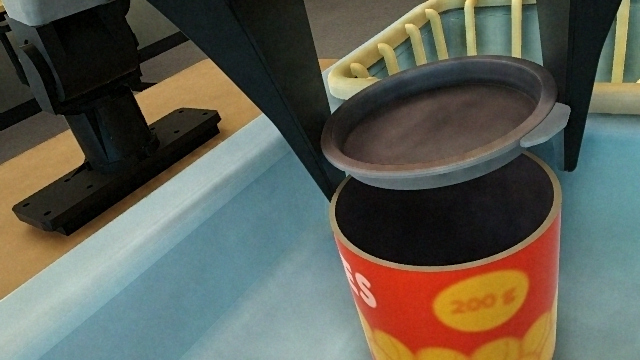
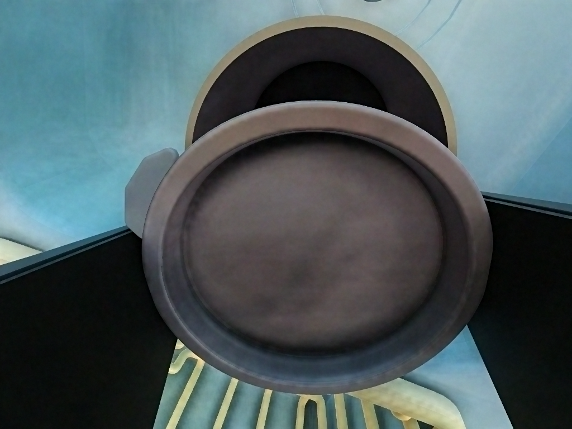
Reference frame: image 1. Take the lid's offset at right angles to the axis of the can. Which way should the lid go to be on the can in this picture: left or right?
left
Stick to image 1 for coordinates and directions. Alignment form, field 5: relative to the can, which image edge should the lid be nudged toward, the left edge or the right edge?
Left edge
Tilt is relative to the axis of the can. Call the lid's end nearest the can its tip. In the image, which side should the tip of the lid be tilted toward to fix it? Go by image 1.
Left
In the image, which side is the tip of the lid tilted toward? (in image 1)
Right
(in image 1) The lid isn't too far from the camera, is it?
Yes, it is.
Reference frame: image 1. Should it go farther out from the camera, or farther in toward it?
Farther in toward the camera, 16.0 mm.
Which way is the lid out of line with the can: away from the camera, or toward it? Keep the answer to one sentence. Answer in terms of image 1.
It is out of line away from the camera.
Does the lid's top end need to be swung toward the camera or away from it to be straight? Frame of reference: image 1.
The top end needs to be swung away from the camera.
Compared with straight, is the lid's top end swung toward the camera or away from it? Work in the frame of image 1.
The top end is swung toward the camera.
